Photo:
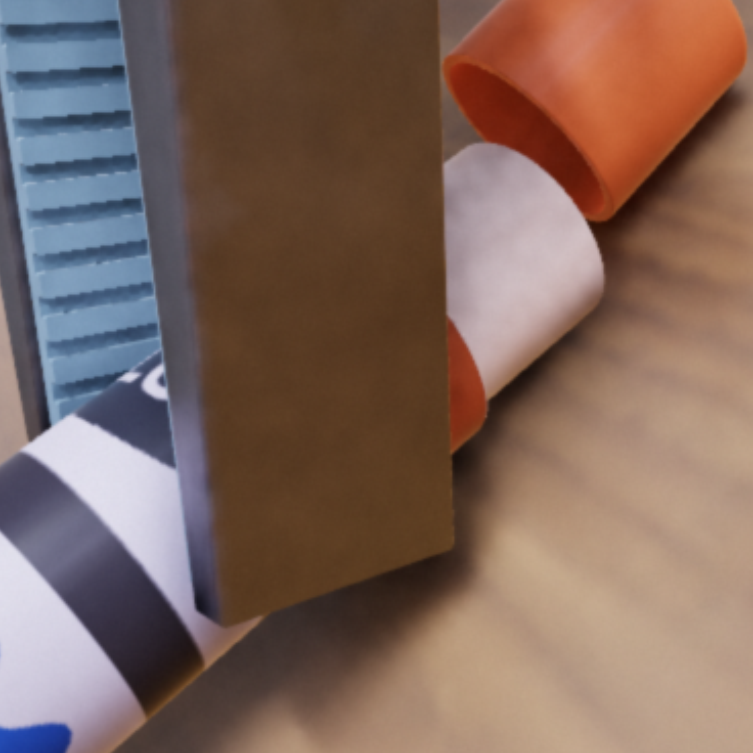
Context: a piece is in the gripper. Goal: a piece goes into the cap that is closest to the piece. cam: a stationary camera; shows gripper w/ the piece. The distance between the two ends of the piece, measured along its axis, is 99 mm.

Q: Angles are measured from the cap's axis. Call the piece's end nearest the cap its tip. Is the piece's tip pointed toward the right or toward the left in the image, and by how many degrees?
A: Toward the right, 8°
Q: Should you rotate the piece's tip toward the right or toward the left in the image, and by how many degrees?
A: Toward the left, 8°
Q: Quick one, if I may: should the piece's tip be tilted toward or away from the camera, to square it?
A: Toward
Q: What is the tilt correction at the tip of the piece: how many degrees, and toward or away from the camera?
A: 16° toward the camera
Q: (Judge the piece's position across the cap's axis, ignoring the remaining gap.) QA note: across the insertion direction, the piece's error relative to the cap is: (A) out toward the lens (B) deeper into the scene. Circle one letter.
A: A
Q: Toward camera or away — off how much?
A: 2.7 mm toward the camera.
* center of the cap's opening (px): (526, 140)
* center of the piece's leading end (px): (526, 231)
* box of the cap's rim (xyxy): [451, 63, 602, 214]
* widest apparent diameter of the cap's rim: 206 px
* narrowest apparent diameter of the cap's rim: 60 px
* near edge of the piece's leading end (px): (569, 195)
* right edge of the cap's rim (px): (600, 212)
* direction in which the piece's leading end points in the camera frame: [0.67, -0.58, 0.45]
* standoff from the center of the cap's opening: 0.83 cm
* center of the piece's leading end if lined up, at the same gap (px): (477, 192)
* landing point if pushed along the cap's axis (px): (575, 178)
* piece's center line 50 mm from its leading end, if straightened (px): (210, 570)
